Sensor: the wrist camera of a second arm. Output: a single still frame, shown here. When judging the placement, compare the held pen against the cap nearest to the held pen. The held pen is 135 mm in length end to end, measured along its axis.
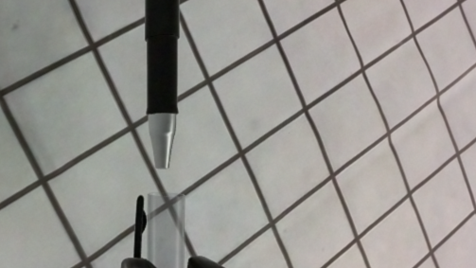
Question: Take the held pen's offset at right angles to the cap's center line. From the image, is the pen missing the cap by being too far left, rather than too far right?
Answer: Yes
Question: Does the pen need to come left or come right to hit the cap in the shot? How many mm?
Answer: Right, 1.0 mm
